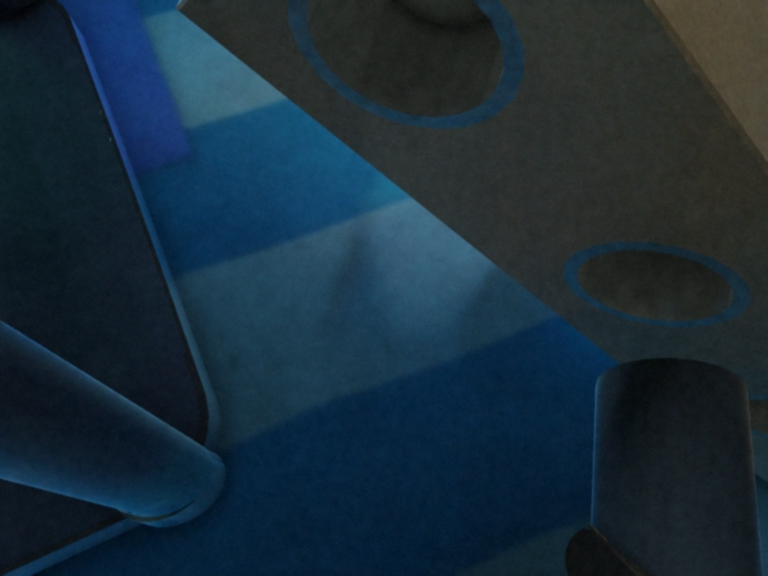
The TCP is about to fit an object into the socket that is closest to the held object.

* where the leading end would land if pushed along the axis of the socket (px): (683, 305)
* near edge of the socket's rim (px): (656, 251)
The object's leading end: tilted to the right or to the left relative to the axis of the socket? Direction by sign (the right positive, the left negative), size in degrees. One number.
-9
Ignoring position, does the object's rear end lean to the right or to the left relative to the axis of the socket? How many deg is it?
9 deg right
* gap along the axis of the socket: 18 mm
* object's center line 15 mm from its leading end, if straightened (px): (655, 465)
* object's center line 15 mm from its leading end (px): (670, 465)
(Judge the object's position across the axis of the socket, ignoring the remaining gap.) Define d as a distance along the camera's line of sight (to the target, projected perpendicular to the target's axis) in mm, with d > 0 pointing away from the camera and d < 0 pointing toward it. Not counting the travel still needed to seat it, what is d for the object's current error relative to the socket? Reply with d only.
5
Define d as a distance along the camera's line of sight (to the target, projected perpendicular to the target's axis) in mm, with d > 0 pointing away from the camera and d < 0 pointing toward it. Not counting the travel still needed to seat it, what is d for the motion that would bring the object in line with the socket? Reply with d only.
-5
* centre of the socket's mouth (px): (651, 288)
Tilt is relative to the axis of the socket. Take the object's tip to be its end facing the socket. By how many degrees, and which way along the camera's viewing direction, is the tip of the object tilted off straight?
6° away from the camera
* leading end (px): (668, 389)
